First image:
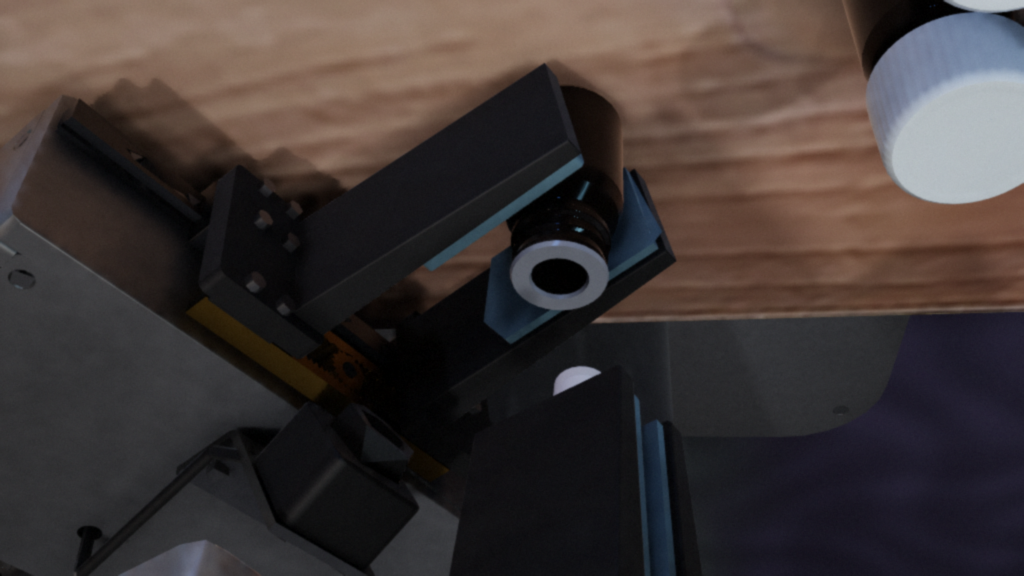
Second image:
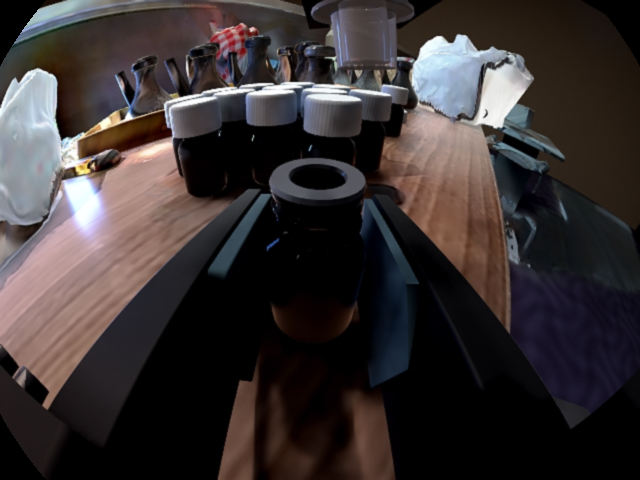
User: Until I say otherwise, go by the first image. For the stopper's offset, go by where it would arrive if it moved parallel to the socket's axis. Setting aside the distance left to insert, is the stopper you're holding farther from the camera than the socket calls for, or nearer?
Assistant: Farther
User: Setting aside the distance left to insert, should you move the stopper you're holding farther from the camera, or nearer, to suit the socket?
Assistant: Nearer
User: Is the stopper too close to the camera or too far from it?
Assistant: Too far
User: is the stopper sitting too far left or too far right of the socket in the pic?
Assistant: too far right
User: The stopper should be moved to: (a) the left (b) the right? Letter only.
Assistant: a
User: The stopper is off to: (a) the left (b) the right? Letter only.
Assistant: b
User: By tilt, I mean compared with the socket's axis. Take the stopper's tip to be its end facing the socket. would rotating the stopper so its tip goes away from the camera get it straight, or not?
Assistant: no
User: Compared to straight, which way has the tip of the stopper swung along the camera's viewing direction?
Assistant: Away from the camera
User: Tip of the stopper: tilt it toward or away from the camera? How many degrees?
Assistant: Toward, 9°
